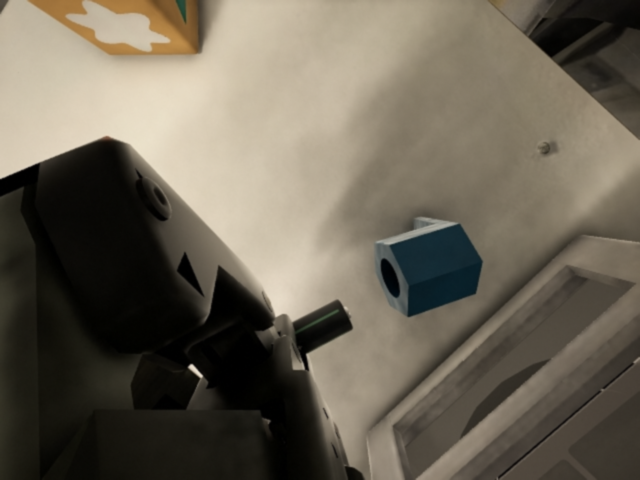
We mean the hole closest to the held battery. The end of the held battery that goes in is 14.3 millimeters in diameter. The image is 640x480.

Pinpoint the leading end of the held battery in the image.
(348, 311)
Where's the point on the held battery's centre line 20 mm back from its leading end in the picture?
(306, 333)
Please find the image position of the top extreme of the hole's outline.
(382, 258)
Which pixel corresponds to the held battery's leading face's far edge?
(347, 311)
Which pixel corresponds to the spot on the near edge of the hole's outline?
(396, 275)
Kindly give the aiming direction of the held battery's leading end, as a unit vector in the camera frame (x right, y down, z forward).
[0.90, -0.44, 0.07]
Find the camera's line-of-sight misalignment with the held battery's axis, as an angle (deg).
87°
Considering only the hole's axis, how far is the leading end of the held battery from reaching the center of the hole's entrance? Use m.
0.0221 m
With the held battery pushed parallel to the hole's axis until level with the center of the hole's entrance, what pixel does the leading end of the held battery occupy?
(396, 295)
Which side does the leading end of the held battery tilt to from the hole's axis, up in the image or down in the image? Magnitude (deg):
Up, 8°
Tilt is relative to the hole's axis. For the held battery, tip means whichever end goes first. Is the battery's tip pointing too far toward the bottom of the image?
No
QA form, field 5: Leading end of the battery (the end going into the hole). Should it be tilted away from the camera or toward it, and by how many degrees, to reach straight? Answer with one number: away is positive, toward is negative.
7°
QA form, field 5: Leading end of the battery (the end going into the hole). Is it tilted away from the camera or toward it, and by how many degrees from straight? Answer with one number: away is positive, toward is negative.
-7°
